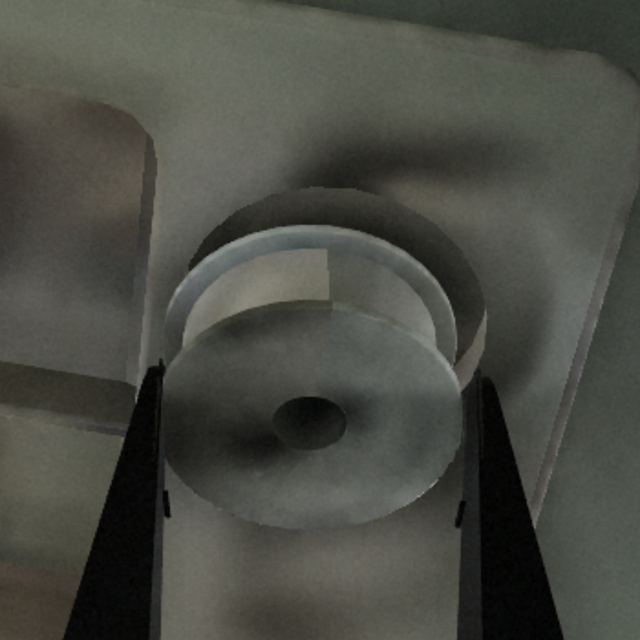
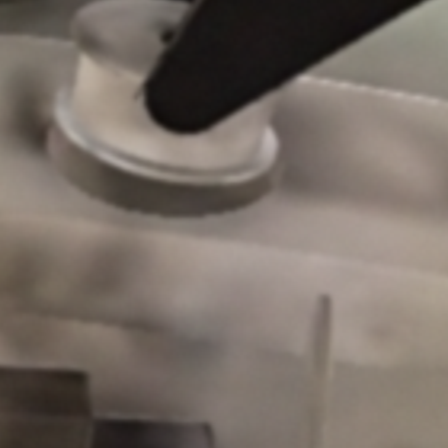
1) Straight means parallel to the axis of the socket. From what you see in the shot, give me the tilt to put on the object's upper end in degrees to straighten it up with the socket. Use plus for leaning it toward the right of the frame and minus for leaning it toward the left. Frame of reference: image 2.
-6.1°
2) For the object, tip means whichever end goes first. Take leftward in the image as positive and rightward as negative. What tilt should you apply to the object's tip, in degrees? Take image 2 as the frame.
-6.1°
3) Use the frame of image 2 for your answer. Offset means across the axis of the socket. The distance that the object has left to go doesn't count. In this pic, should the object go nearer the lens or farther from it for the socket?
Farther
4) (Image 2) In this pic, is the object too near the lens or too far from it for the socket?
Too near
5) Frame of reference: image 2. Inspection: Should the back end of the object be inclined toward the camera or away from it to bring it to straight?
The back end should be inclined 5.8° toward the camera.
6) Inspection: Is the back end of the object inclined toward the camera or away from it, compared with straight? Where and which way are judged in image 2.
The back end is inclined 5.8° away from the camera.
